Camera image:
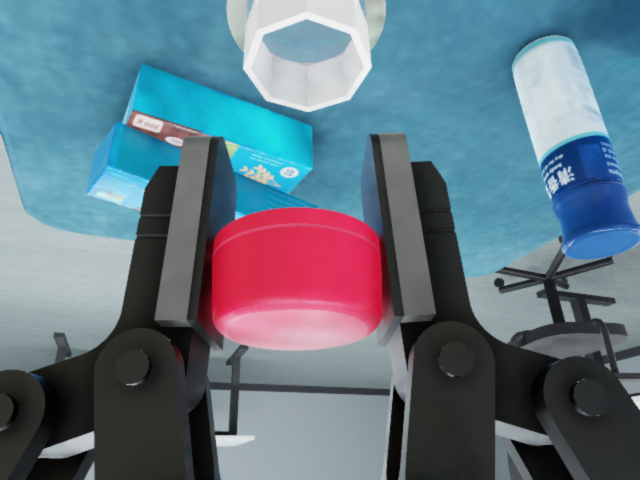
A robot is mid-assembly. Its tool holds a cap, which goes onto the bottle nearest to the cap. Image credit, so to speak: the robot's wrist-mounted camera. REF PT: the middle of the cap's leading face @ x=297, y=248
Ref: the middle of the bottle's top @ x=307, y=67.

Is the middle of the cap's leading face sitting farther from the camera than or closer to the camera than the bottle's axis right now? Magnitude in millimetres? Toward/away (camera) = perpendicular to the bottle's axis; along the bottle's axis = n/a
Farther, 12 mm

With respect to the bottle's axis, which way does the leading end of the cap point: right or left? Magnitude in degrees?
0°

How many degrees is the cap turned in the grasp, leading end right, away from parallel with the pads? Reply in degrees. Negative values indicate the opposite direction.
0

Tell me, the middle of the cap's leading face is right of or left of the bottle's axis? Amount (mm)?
Left, 2 mm

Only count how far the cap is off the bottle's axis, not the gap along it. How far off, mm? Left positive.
2 mm

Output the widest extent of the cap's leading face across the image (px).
166 px

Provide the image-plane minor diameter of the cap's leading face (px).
73 px

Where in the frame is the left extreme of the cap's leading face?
x=214, y=249

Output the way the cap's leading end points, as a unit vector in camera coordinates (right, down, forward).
[-0.03, -0.89, 0.45]

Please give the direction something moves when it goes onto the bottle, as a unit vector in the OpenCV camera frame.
[-0.03, -0.89, 0.45]

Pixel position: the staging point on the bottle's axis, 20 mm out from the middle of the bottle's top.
x=309, y=149

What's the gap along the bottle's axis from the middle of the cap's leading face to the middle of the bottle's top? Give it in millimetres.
34 mm

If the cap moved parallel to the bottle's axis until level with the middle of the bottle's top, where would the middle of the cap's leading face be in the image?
x=296, y=109

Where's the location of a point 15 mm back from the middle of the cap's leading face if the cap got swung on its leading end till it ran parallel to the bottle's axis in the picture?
x=297, y=326
